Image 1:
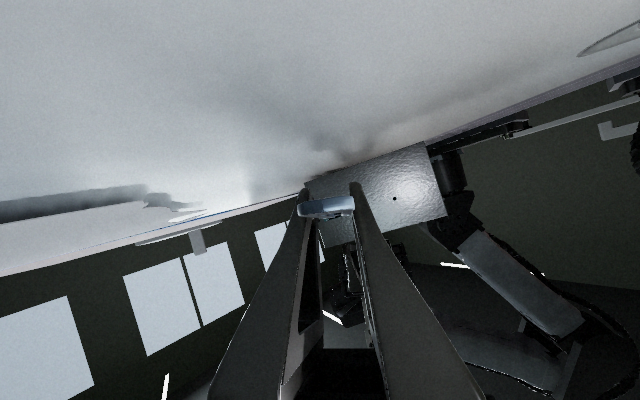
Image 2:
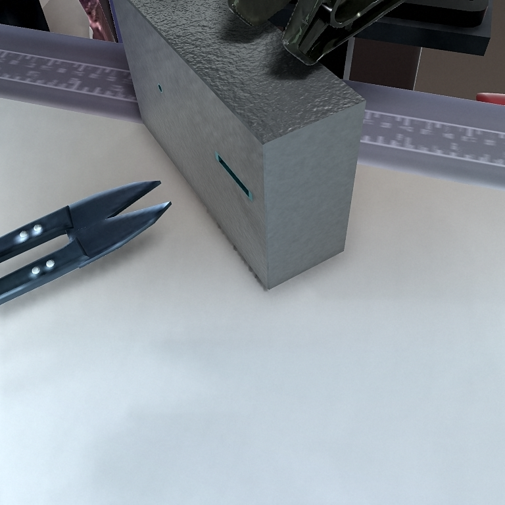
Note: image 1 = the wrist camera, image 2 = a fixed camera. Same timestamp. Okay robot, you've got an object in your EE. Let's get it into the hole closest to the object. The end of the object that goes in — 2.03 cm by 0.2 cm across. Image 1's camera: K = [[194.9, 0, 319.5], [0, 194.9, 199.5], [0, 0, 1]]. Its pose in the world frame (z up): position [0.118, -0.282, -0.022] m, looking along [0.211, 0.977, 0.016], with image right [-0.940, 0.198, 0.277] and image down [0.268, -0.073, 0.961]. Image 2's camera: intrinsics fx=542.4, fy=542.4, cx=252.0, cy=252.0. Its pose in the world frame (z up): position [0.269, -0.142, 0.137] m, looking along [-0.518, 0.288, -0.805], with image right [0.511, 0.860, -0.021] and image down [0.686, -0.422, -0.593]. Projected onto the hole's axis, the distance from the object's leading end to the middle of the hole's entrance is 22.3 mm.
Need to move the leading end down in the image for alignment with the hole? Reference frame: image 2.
Yes
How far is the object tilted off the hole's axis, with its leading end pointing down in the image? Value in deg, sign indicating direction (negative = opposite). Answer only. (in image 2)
-2
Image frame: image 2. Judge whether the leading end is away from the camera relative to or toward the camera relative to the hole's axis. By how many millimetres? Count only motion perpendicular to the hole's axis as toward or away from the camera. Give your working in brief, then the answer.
Leading end at [166, 192], hole at [233, 175]
Gap along the axis ≈ 22.3 mm
Pushed straight in, it lands at [222, 167]
Its miss has a component of 6.8 px away from the camera
Scale that way ≈ 0.88 px/mm
Offset = 6.8 / 0.88 = 7.7 mm
Final answer: 7.7 mm away
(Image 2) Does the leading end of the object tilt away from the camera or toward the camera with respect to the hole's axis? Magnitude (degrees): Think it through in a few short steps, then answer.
If it were straight, the object would be seen about 79° from end-on
It's seen about 89° from end-on
Its rear end leans 89 - 79 = 10° away from the camera, so its leading end points toward the camera
Final answer: 10° toward
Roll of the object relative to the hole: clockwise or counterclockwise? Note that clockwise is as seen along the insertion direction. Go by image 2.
Clockwise
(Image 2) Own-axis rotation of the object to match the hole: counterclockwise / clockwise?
Counterclockwise
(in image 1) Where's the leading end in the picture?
[340, 214]
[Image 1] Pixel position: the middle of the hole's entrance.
[335, 216]
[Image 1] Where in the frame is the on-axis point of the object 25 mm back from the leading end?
[338, 213]
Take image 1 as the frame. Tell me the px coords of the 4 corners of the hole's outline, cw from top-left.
[325, 218], [344, 212], [345, 215], [326, 220]
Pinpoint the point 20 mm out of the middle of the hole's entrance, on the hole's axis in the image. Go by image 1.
[332, 219]
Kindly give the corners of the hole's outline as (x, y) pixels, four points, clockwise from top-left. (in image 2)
[218, 154], [248, 190], [249, 197], [218, 161]
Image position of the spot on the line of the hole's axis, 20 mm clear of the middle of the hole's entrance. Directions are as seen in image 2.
[181, 198]
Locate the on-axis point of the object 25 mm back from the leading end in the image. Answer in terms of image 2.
[99, 223]
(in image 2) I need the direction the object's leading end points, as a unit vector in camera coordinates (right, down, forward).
[0.89, -0.45, 0.11]
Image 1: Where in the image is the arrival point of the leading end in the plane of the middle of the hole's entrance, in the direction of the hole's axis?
[342, 211]
